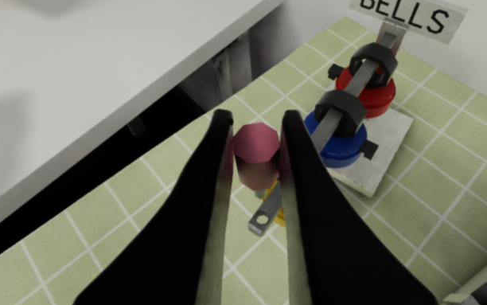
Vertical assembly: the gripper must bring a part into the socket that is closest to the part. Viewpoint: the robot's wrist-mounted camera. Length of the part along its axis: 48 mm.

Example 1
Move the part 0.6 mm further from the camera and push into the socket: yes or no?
Yes. It's already straight, so go ahead.
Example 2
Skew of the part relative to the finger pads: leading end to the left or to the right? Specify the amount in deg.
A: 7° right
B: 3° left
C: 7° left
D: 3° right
D
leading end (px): [260, 197]
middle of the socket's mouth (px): [262, 217]
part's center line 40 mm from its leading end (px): [256, 153]
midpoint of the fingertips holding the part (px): [256, 127]
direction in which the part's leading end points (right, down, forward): [0.04, 0.55, 0.83]
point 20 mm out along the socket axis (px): [261, 202]
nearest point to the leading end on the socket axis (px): [261, 195]
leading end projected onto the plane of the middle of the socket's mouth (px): [261, 218]
